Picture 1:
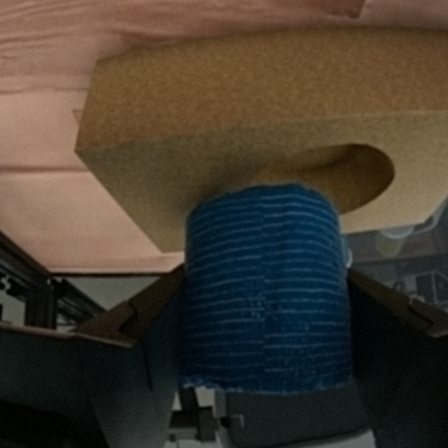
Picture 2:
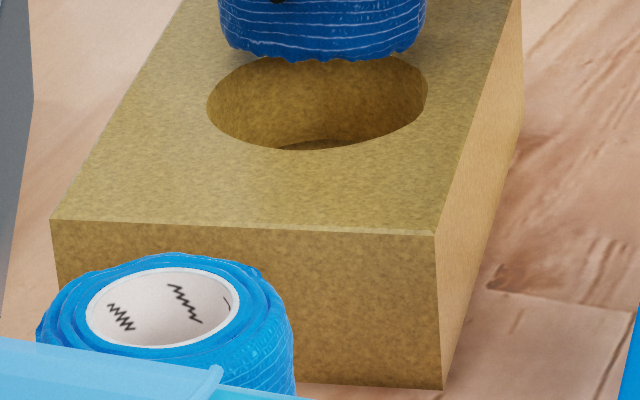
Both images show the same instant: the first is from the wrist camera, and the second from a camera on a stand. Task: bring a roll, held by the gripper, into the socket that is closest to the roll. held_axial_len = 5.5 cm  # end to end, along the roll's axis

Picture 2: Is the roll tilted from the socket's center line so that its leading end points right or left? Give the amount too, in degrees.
Left, 2°
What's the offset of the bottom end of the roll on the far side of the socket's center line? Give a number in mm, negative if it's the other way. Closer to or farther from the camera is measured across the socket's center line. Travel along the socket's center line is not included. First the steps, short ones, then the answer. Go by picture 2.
Picture 2: leading end at [326, 32], socket at [319, 96]
Picture 1: leading end at [261, 215], socket at [321, 189]
Let g be the gap along the axis, d the offset away from picture 2's camera, and s the offset to the right in picture 2
s ≈ 2.8 mm
In picture 2 it looks 14.8 mm out along the axis: 0.89 g + 0.45 d = 14.8
In picture 1 it looks -21.0 mm across the axis (right is positive): -1.0 d - 0.02 s = -21.0
Solving: g = 6.0 mm, d = 20.9 mm
So: 20.9
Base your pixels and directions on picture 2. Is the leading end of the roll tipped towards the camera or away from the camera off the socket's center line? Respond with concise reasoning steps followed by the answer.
If it were straight, the roll would be seen about 65° from end-on
It's seen about 69° from end-on
Its back end leans 69 - 65 = 4° away from the camera, so its leading end points towards the camera
So: Towards
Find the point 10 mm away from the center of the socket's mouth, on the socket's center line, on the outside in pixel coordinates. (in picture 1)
[327, 216]
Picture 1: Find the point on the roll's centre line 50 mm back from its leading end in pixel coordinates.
[265, 374]
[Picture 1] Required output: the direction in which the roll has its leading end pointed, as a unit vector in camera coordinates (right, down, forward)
[0.00, -0.90, 0.44]
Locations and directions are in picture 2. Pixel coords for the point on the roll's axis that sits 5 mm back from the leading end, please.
[325, 12]
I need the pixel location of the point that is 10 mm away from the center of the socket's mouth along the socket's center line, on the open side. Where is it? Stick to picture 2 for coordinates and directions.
[315, 56]
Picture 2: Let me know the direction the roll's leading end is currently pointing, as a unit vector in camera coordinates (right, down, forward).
[0.04, 0.91, 0.42]
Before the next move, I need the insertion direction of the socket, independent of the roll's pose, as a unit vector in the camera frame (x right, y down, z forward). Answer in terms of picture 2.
[0.07, 0.87, 0.49]
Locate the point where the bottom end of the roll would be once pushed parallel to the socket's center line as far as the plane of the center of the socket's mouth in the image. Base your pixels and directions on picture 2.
[327, 55]
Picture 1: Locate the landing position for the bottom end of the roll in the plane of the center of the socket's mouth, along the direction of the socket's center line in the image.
[259, 199]
